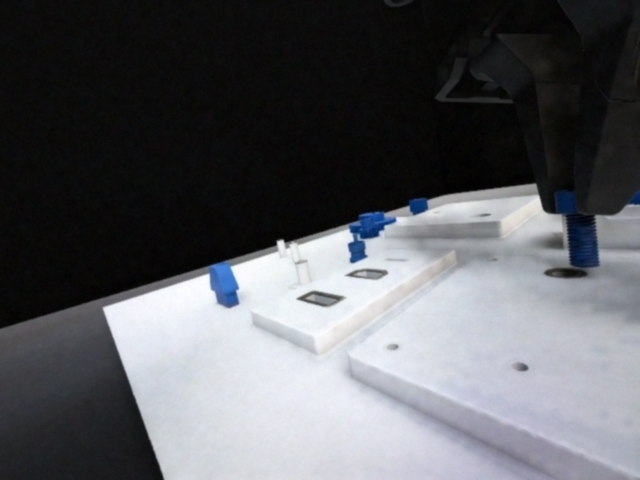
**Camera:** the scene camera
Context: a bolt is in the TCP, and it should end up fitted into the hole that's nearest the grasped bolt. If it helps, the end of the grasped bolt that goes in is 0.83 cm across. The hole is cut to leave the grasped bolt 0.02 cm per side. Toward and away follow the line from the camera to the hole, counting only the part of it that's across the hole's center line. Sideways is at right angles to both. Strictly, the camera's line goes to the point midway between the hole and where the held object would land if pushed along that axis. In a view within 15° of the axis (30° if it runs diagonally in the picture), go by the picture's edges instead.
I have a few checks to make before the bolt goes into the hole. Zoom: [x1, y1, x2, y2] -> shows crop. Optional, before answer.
[510, 200, 640, 330]
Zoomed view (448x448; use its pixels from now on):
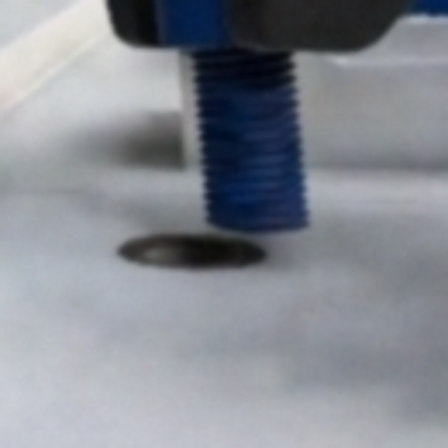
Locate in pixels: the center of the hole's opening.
(189, 251)
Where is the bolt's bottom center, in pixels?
(256, 224)
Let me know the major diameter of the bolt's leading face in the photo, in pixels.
105 px
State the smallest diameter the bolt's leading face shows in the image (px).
20 px
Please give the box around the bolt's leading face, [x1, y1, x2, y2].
[205, 214, 310, 234]
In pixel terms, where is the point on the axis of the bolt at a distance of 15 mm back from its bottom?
(243, 87)
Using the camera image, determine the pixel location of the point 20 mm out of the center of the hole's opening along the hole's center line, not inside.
(181, 79)
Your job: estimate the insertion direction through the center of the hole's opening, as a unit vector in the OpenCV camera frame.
[0.18, 0.97, 0.15]
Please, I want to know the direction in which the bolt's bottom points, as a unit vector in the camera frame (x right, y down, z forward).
[0.18, 0.98, 0.10]
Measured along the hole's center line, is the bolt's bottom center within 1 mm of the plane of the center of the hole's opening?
no
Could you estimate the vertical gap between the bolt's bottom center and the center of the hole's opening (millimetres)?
3.9 mm
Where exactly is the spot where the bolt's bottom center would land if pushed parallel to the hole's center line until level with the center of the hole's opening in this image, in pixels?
(257, 257)
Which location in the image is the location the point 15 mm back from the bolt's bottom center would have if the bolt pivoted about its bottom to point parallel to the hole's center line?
(251, 88)
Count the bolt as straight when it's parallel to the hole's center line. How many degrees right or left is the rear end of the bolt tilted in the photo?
2° left.
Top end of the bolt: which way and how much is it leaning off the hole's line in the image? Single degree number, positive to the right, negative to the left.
-2°
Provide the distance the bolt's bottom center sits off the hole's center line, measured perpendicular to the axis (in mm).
5.7 mm
